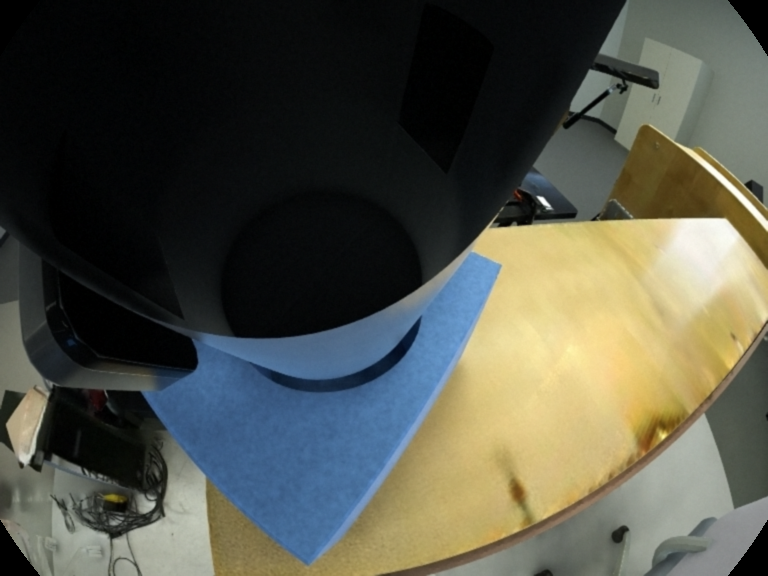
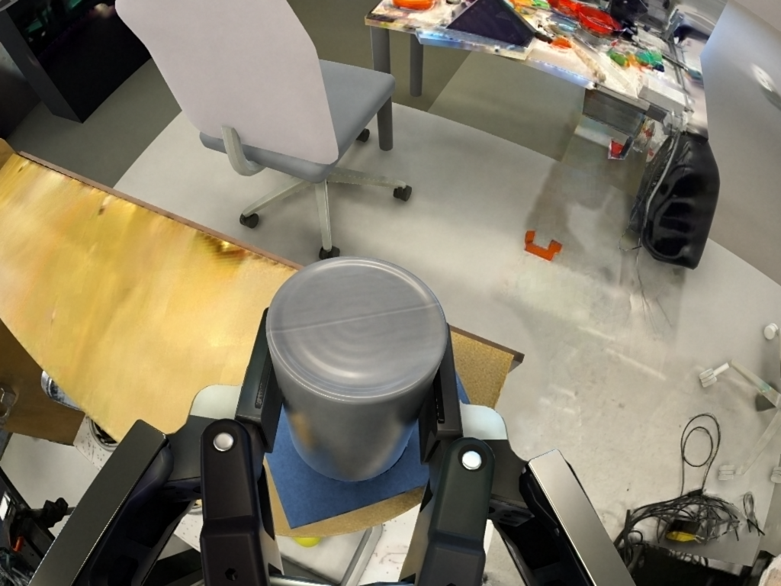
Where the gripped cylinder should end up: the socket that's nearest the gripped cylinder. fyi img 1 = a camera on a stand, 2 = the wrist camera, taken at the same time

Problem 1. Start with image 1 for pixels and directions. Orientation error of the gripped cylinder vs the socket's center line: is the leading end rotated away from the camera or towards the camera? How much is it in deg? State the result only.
Away, 21 degrees
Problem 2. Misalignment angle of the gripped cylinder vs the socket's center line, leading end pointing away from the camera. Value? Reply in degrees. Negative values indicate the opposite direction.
21
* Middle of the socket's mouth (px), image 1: (324, 302)
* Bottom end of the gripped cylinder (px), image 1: (318, 275)
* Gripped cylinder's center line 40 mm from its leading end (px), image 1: (277, 124)
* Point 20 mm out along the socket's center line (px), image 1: (312, 236)
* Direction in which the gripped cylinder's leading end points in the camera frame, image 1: [-0.08, 0.34, 0.94]
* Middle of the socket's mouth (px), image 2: (351, 426)
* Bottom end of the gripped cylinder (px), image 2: (349, 424)
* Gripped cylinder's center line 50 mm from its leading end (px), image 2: (357, 348)
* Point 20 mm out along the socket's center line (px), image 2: (344, 421)
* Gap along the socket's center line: 9 mm
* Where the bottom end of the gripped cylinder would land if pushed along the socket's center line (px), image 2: (352, 426)
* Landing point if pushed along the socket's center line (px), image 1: (323, 302)
